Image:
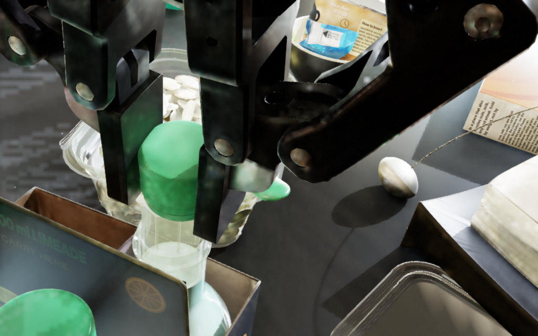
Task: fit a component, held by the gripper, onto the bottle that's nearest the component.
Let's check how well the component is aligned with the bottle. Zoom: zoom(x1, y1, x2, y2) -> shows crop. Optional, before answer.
zoom(110, 100, 260, 250)
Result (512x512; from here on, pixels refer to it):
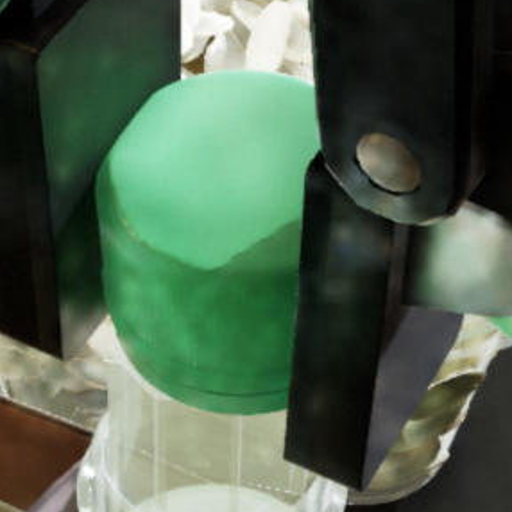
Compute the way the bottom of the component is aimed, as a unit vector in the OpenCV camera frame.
[-0.11, 0.61, 0.78]
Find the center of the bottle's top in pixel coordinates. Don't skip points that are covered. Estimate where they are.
(216, 335)
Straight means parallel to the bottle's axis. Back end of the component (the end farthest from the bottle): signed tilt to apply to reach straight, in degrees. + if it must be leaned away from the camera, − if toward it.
14°
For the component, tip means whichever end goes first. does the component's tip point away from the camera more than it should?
yes
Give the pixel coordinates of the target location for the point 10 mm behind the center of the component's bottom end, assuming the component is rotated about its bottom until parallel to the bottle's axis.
(250, 219)
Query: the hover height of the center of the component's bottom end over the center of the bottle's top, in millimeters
3.8
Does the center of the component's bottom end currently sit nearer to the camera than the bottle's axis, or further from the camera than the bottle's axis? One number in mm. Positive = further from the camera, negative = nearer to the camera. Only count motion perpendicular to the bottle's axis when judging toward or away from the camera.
0.2
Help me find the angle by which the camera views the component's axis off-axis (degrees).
35
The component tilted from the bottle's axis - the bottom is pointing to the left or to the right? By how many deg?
2 degrees right
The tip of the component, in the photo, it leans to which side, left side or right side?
right
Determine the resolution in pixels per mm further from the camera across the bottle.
7.0
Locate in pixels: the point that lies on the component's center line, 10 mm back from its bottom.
(245, 238)
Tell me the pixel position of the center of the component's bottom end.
(247, 304)
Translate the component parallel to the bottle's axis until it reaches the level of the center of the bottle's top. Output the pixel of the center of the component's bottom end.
(246, 334)
